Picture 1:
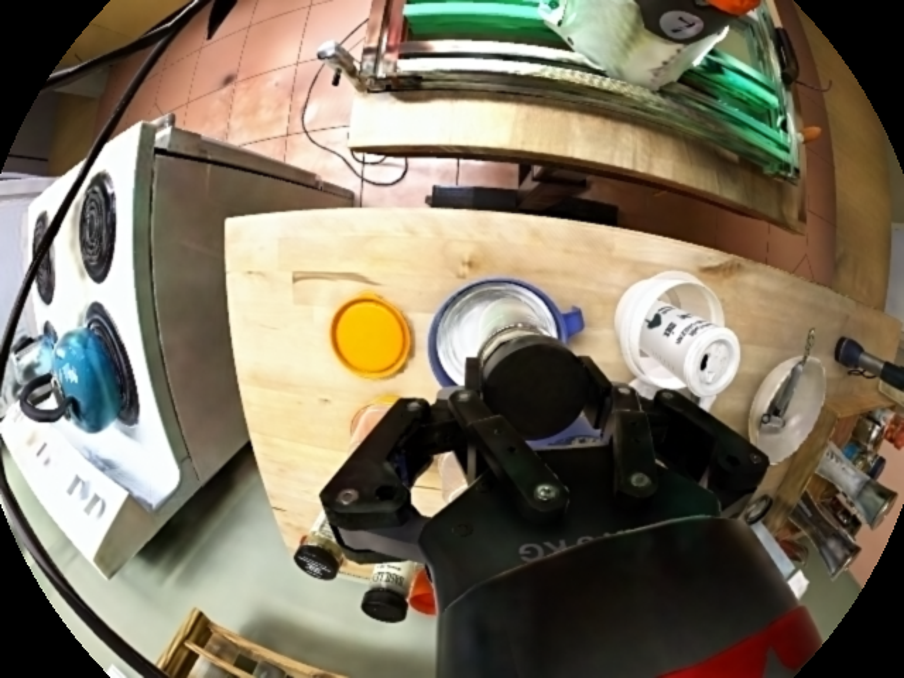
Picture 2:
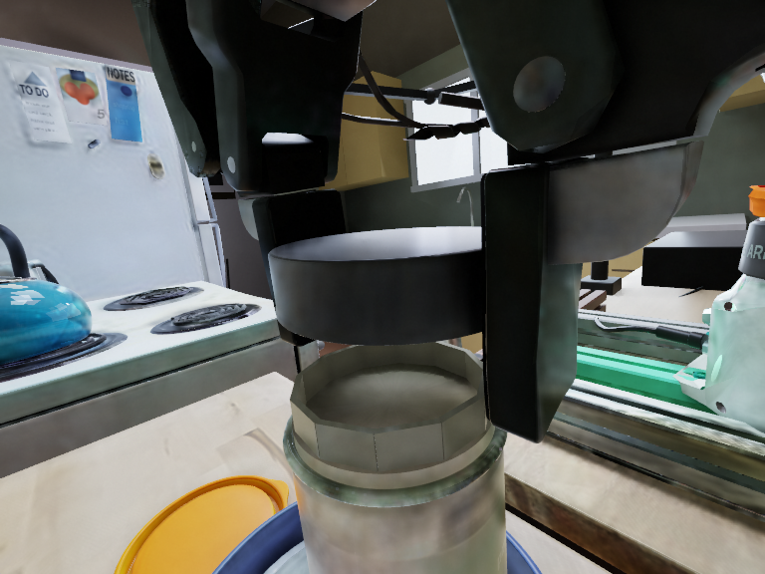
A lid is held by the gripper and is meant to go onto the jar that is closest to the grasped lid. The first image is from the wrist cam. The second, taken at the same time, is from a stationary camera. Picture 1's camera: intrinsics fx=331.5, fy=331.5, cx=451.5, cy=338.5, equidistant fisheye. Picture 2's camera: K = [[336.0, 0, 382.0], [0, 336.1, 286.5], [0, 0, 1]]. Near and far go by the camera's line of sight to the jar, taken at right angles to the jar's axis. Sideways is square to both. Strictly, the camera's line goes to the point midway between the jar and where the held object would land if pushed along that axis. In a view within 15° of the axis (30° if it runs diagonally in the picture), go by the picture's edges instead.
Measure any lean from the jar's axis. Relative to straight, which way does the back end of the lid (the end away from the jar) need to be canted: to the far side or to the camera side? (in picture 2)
Far side
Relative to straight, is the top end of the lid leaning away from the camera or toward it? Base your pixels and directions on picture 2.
It leans 2.8 degrees toward the camera.
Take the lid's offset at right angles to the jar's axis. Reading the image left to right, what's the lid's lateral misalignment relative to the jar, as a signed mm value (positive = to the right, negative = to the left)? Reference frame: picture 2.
+3.6 mm
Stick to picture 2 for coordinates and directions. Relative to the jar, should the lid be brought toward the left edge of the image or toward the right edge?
It should be brought toward the left edge.
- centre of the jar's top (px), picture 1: (521, 373)
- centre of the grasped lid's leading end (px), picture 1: (532, 384)
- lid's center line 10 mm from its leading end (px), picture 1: (536, 393)
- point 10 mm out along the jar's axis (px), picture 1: (523, 381)
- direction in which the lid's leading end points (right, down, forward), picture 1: [0.04, -0.30, 0.95]
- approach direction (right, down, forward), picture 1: [0.09, -0.28, 0.96]
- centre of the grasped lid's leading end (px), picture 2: (398, 296)
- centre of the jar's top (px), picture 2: (388, 372)
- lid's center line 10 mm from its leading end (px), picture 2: (395, 250)
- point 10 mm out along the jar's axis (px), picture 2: (384, 330)
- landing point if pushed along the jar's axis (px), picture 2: (405, 372)
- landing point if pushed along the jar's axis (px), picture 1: (527, 370)
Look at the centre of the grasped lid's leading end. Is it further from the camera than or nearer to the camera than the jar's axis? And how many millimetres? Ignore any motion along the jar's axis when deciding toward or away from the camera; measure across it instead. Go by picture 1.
0.5 mm nearer
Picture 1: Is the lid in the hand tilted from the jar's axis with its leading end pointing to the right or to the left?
left
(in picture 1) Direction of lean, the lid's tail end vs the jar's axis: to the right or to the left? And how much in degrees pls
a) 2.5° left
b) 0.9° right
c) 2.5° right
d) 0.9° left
c
